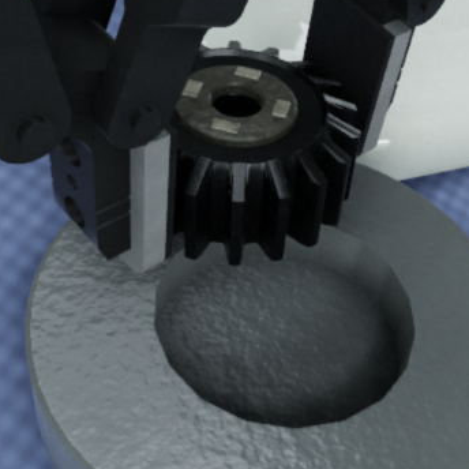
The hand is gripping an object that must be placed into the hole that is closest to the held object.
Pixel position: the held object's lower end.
(233, 180)

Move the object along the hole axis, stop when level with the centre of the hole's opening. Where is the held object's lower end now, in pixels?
(231, 195)

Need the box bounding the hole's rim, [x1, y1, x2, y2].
[153, 215, 414, 426]

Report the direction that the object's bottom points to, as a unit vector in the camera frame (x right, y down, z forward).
[-0.18, 0.65, 0.73]

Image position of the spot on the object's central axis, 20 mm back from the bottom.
(236, 109)

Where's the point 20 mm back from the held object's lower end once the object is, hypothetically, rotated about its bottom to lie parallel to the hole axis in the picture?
(241, 112)

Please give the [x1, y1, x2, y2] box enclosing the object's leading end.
[110, 107, 348, 266]

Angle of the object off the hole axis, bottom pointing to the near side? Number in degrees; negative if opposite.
+2.4

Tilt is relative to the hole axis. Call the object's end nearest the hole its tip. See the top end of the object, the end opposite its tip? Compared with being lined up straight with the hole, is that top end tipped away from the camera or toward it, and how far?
Away from the camera, 2.4 degrees.

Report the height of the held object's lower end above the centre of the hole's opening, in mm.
5 mm

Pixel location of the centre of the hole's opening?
(288, 311)

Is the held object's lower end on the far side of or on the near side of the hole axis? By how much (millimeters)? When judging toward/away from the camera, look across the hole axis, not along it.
far side, 30 mm

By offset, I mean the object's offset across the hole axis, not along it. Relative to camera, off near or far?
Far

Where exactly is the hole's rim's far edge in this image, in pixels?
(300, 216)

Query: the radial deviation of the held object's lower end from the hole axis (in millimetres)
34 mm
